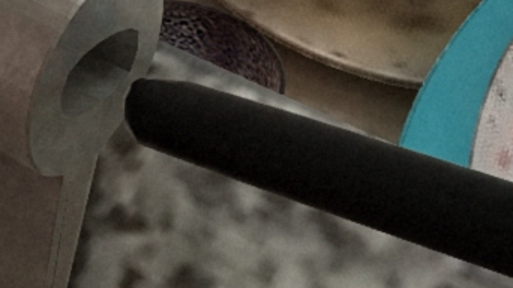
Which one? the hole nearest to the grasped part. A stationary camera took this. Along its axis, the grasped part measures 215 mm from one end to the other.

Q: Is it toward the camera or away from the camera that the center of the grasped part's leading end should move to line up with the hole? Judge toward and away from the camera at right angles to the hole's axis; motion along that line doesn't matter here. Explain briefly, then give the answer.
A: Leading end at (137, 102), hole at (101, 72)
Gap along the axis ≈ 5.0 mm
Pushed straight in, it lands at (111, 89)
Its miss has a component of 16.8 px away from the camera
Scale that way ≈ 2.5 px/mm
Offset = 16.8 / 2.5 = 6.7 mm
Answer: toward

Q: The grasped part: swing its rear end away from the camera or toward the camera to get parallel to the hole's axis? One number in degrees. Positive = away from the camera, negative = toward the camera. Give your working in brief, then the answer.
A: If it were straight, the grasped part would be seen about 69° from end-on
It's seen about 56° from end-on
Its rear end leans 69 - 56 = 13° toward the camera, so its leading end points away from the camera
Answer: +13

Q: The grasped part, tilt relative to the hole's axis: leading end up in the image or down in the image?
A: down

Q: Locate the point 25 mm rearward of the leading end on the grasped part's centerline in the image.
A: (277, 148)

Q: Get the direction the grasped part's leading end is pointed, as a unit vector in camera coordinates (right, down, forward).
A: [-0.72, -0.22, 0.66]

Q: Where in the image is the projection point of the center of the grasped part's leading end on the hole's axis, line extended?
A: (128, 85)

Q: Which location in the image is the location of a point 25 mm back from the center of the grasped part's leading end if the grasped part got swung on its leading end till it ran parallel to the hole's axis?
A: (281, 174)

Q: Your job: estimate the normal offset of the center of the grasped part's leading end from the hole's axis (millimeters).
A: 6.9 mm
